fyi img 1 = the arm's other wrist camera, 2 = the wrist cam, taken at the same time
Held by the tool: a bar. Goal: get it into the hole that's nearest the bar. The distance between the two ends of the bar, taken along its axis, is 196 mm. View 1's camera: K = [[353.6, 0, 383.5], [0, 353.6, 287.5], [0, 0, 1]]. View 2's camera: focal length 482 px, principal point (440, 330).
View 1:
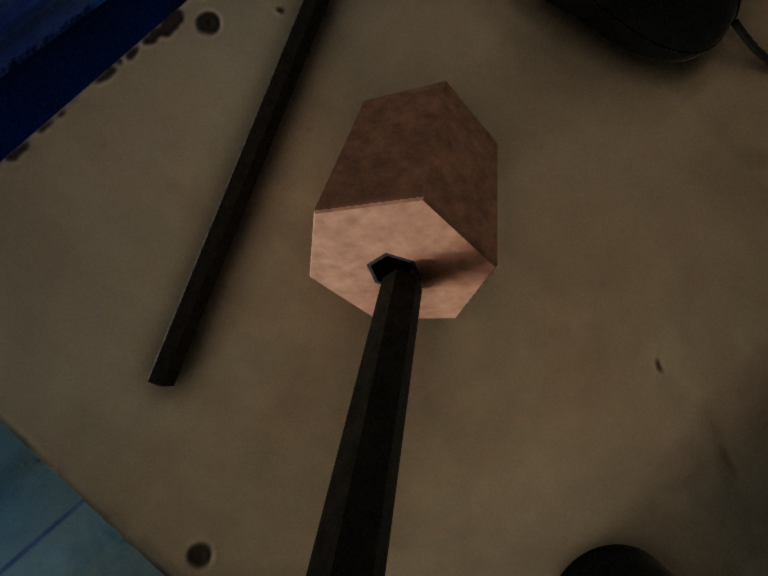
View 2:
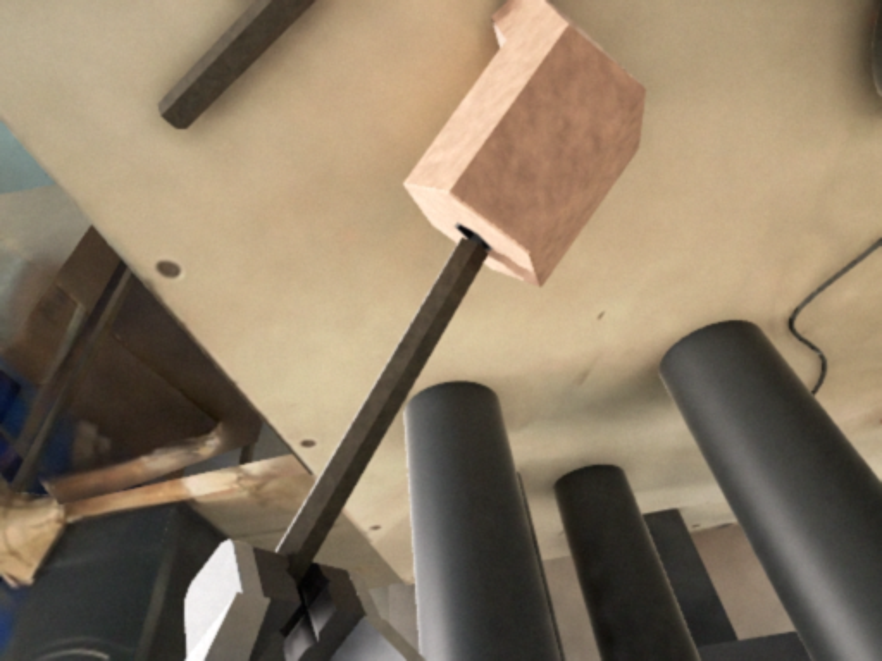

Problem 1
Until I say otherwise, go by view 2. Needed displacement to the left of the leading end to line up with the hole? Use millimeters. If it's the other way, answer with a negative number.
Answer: 1.7
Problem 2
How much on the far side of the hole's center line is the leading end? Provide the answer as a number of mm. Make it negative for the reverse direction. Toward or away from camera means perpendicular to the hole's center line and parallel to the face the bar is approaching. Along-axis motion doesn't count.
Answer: 2.4
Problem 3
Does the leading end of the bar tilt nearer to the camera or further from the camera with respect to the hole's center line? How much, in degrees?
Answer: 9° further
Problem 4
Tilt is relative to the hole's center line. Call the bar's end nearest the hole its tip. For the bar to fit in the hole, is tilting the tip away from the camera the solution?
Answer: No
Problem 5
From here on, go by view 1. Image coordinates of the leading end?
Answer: (402, 284)
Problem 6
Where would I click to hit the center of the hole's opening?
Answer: (393, 272)
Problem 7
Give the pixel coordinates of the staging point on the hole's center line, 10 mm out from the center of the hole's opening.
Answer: (386, 306)
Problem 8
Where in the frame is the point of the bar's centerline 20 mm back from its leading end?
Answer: (389, 349)
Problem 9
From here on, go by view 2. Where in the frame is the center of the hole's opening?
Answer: (473, 237)
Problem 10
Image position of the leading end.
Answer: (473, 247)
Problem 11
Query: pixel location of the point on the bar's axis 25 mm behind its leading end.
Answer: (430, 322)
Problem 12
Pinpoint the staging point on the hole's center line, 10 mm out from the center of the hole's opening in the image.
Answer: (452, 266)
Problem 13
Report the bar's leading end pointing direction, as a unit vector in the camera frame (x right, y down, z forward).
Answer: [0.49, -0.85, 0.18]
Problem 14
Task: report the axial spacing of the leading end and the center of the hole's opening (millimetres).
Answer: 1.9
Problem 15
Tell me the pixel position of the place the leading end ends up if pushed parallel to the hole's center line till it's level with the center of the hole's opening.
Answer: (477, 242)
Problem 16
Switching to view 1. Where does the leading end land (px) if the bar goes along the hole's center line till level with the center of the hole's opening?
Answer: (403, 278)
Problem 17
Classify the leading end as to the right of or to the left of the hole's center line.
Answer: Right
